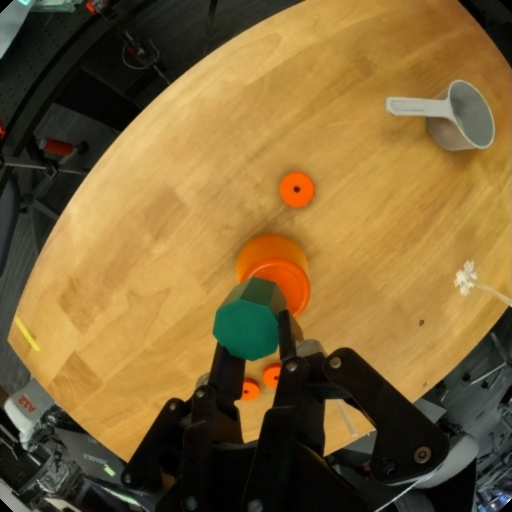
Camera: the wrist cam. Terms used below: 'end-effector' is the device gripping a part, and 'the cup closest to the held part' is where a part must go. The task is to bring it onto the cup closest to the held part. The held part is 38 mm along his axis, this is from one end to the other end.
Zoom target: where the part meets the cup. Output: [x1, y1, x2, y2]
[150, 210, 340, 400]
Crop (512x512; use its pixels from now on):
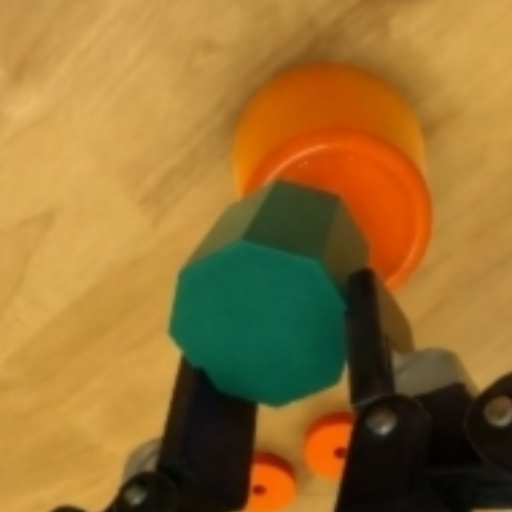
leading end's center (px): [291, 252]
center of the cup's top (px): [336, 229]
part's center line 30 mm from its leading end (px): [268, 310]
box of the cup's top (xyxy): [245, 140, 426, 310]
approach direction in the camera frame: [0.04, -0.19, 0.98]
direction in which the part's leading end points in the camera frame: [0.17, -0.23, 0.96]
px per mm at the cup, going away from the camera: 3.3
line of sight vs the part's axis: 27°
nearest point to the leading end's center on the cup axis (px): [340, 260]
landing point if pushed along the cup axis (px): [293, 222]

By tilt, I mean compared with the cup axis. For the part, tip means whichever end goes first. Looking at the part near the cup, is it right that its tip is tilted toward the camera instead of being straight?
Yes

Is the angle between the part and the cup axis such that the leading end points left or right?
right

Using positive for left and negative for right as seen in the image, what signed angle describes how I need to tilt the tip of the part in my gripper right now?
8°
